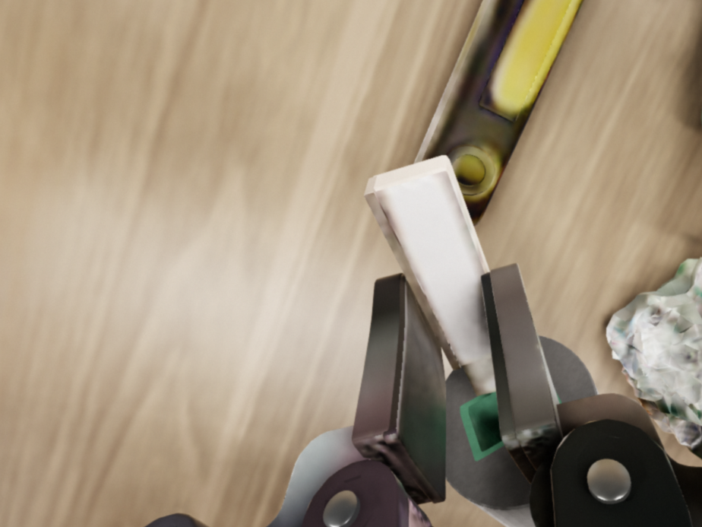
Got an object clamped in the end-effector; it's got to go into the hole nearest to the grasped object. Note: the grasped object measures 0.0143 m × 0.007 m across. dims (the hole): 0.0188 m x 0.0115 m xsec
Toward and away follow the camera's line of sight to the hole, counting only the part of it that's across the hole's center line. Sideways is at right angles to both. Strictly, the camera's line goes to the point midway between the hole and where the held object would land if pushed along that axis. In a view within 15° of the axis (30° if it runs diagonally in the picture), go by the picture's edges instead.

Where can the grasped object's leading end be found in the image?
(498, 383)
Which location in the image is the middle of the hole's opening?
(509, 409)
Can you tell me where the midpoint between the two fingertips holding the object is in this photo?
(462, 295)
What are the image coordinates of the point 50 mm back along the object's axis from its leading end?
(425, 212)
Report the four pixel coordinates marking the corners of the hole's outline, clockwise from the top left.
(466, 407), (535, 370), (556, 411), (481, 452)
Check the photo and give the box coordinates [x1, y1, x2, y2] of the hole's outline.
[466, 370, 556, 452]
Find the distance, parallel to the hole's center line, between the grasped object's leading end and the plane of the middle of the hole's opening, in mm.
1 mm
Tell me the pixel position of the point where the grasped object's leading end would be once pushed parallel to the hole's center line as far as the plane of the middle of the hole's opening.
(500, 385)
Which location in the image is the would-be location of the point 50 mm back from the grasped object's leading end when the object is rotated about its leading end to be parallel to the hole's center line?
(394, 247)
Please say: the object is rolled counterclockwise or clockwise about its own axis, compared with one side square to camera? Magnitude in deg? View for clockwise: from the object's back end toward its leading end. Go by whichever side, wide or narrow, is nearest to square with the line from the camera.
Clockwise, 13°
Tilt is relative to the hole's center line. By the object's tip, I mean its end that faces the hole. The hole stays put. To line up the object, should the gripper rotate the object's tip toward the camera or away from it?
Rotate the tip 5° away from the camera.
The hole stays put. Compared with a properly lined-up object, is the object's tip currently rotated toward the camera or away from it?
The tip is rotated 5° toward the camera.
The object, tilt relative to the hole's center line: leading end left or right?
Left
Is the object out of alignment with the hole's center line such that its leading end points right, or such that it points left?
Left
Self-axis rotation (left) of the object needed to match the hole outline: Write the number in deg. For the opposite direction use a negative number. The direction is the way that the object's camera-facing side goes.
-12
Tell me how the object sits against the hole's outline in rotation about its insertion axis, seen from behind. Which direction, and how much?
Clockwise, 12 degrees
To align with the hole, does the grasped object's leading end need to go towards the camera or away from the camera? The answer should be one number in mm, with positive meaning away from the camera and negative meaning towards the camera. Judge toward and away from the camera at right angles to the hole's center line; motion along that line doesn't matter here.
-6
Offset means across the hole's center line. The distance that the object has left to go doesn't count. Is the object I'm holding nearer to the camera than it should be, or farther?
It's farther than it should be.
